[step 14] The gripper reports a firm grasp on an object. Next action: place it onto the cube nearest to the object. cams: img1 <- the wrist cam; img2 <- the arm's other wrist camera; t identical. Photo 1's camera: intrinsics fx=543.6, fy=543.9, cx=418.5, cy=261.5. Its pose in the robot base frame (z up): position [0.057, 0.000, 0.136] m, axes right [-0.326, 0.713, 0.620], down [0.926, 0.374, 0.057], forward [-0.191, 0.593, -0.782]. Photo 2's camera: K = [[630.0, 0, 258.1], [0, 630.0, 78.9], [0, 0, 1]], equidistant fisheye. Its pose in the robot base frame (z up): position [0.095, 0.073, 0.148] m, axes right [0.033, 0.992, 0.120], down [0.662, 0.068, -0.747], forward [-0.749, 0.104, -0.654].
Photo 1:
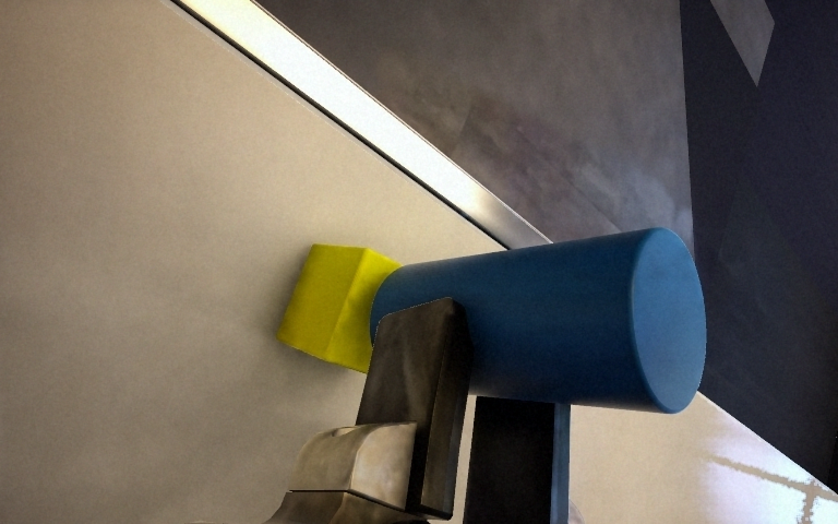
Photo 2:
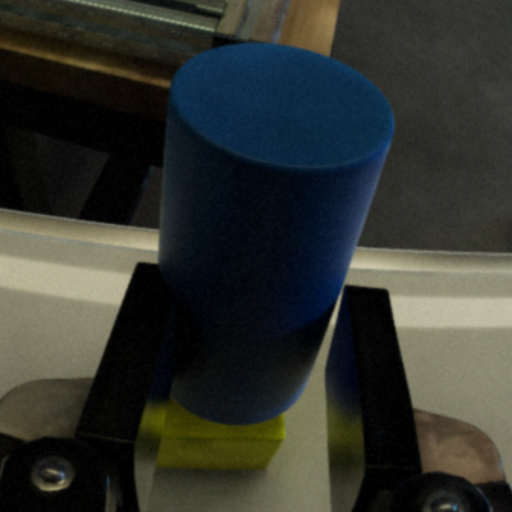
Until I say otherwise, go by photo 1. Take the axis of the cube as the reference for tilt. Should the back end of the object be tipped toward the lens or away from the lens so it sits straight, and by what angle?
Toward the lens, 3°

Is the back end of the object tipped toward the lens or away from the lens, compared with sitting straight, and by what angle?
Away from the lens, 3°

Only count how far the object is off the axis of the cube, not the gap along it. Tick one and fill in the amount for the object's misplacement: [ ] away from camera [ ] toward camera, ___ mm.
Away from camera, 3.5 mm

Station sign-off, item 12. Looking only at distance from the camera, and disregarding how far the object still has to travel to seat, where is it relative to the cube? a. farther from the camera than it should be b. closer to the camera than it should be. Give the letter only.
a

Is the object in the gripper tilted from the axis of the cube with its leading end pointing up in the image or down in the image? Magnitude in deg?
Down, 10°

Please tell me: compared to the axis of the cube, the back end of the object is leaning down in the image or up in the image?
Up
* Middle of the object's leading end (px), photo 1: (416, 325)
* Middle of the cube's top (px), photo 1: (391, 321)
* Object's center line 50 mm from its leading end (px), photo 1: (613, 323)
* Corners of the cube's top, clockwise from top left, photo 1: (366, 245), (448, 287), (413, 390), (323, 361)
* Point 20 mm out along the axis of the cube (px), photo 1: (444, 334)
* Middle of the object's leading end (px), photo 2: (232, 359)
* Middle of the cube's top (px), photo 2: (213, 373)
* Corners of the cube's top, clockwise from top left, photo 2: (146, 308), (279, 314), (287, 440), (137, 436)
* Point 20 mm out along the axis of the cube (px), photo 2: (220, 331)
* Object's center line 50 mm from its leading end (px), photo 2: (276, 161)
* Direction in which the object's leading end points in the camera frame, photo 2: [-0.15, 0.85, 0.51]
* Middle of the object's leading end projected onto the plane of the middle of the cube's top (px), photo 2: (230, 370)
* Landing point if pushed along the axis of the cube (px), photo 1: (402, 322)

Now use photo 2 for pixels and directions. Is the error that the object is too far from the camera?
Yes

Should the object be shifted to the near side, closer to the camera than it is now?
Yes
